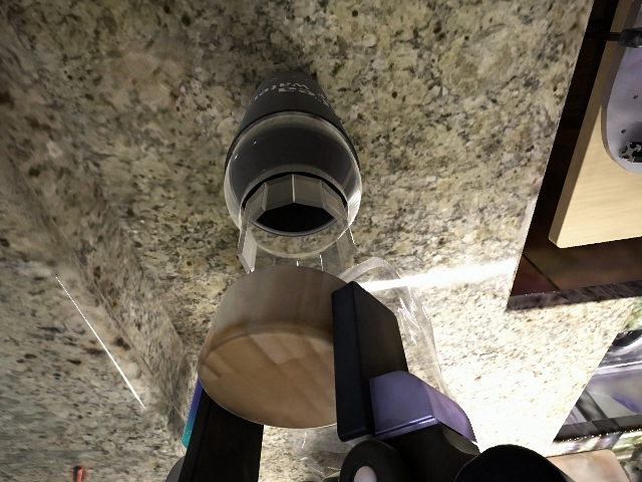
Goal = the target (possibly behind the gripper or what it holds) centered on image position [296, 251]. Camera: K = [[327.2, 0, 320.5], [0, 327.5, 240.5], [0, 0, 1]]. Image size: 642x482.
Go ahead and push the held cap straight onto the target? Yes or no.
No. Swing the held cap's back end 8° right and 2° toward the camera, pivoting on its leading end. Move the held cap 1.3 mm right and 12.1 mm toward the camera. Then slide it straight on.
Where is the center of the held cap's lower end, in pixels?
(295, 321)
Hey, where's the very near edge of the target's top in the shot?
(295, 197)
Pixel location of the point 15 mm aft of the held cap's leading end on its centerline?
(289, 361)
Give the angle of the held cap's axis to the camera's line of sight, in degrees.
50°
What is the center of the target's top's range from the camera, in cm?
12.1 cm
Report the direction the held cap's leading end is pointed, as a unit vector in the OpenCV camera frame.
[0.06, -0.58, 0.81]
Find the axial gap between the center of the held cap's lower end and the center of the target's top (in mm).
23.1 mm
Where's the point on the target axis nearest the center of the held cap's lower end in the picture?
(298, 294)
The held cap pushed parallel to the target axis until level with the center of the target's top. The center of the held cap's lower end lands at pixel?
(294, 276)
